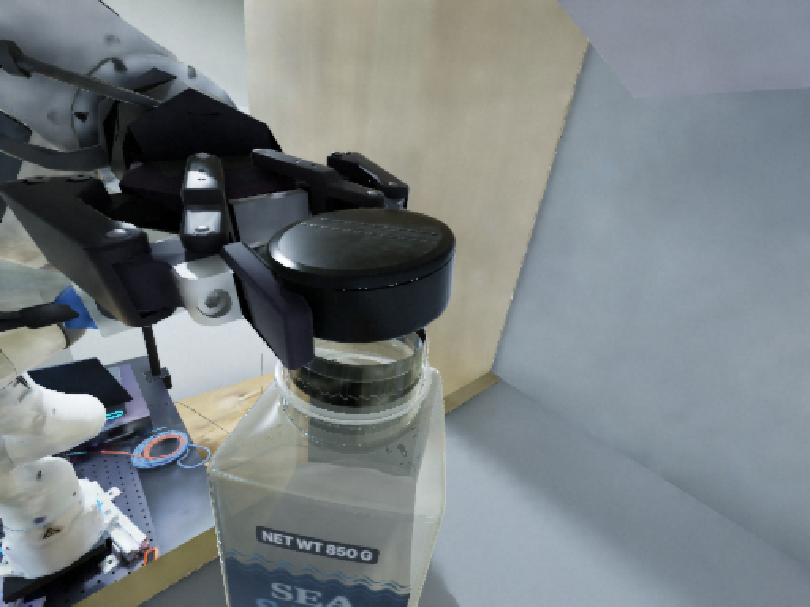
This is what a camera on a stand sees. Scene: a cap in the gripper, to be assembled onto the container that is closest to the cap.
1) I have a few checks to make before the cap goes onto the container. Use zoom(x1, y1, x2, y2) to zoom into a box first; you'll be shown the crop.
zoom(260, 180, 510, 430)
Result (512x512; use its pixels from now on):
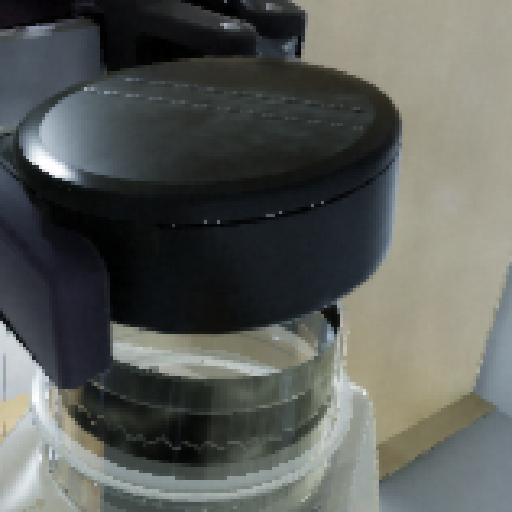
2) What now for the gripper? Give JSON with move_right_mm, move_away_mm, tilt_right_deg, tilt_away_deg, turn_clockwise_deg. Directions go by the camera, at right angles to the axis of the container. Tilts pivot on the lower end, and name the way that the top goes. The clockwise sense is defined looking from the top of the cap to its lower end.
{"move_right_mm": -1.4, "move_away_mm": -0.4, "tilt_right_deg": 10, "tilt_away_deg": 10, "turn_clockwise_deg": 0}
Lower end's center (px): (222, 224)
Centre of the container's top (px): (206, 299)
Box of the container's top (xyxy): [51, 242, 348, 384]
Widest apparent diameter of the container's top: 297 px
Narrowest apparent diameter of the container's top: 140 px
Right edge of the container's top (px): (348, 311)
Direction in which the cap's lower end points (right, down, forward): [0.01, 0.83, 0.56]
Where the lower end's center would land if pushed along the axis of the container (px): (215, 298)
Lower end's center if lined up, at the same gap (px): (213, 224)
